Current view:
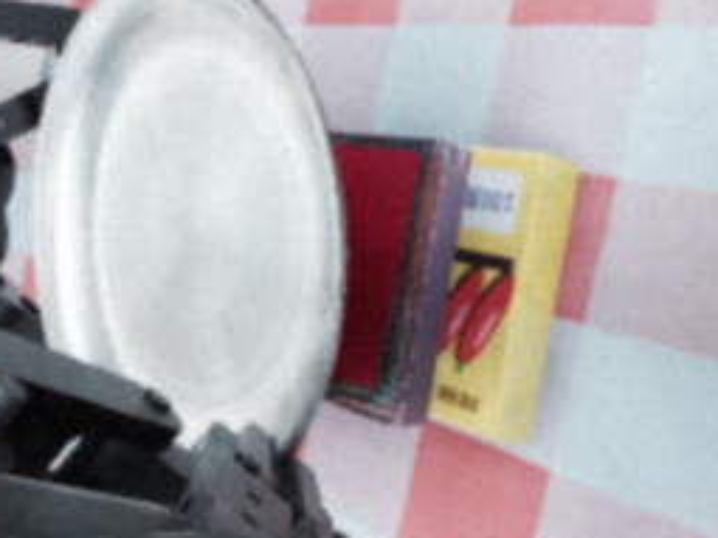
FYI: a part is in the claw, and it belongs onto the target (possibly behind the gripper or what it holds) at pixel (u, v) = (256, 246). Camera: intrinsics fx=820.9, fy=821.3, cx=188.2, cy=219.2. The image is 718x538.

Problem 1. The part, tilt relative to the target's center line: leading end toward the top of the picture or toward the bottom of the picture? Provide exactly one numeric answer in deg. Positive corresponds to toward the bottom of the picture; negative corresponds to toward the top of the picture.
-8
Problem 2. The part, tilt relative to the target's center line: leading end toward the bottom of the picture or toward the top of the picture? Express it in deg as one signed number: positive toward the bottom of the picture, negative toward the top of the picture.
-8
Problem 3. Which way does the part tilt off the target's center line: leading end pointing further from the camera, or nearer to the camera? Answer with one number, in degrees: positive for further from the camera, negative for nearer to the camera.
-7
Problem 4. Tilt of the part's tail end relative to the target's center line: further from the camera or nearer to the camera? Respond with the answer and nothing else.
Further
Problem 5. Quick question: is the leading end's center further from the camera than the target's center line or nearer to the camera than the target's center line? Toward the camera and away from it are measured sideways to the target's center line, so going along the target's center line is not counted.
Nearer
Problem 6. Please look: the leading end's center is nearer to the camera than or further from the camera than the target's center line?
Nearer
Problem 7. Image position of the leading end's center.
(191, 236)
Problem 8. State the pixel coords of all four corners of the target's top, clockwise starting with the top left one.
(154, 115), (453, 138), (398, 431), (118, 321)
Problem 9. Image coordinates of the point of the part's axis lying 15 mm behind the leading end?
(144, 238)
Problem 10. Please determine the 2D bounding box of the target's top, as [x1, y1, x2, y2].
[118, 115, 453, 431]
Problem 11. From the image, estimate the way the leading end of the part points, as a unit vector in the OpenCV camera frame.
[0.82, -0.03, 0.57]
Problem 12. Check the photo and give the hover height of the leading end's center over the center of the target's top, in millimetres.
46 mm
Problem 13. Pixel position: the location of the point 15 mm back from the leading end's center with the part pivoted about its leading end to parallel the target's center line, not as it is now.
(149, 231)
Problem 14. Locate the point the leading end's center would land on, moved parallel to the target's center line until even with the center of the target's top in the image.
(302, 250)
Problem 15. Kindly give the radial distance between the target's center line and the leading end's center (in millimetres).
19 mm
